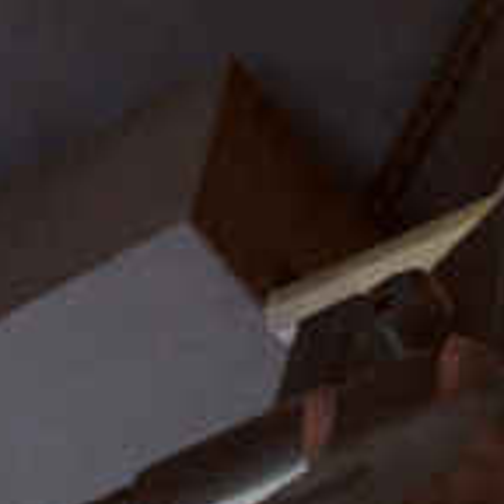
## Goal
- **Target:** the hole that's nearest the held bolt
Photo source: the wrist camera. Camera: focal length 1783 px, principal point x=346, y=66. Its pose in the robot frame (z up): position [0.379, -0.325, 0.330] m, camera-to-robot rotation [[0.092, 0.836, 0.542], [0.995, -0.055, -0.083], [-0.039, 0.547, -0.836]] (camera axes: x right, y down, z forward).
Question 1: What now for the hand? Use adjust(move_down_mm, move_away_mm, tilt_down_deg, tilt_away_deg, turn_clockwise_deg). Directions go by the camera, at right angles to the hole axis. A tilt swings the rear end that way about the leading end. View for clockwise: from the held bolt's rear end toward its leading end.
adjust(-1.6, 8.3, -3, 5, 0)

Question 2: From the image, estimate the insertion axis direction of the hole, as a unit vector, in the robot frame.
[0.49, -0.87, 0.00]

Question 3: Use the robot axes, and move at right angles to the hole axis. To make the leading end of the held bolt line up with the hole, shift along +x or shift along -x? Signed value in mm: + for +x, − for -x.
3

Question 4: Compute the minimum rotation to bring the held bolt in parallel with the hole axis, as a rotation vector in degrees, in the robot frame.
[-5, -3, 0]

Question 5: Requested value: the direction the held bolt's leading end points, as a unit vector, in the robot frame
[0.49, -0.86, -0.10]

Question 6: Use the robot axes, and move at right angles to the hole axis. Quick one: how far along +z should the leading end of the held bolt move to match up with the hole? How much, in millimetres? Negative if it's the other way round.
-8

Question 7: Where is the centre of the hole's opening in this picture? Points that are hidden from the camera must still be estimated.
x=294, y=293

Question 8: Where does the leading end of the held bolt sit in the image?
x=279, y=320

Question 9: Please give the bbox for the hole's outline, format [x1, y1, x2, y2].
[274, 261, 314, 324]

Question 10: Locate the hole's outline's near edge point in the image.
x=281, y=299

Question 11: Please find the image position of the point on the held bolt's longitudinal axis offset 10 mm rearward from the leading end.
x=373, y=280

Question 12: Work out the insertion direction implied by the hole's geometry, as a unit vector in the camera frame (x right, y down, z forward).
[-0.82, 0.46, 0.34]

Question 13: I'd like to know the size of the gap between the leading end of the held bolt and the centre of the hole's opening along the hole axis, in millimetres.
1 mm

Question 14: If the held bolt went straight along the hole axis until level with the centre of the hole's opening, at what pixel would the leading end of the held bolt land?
x=267, y=327
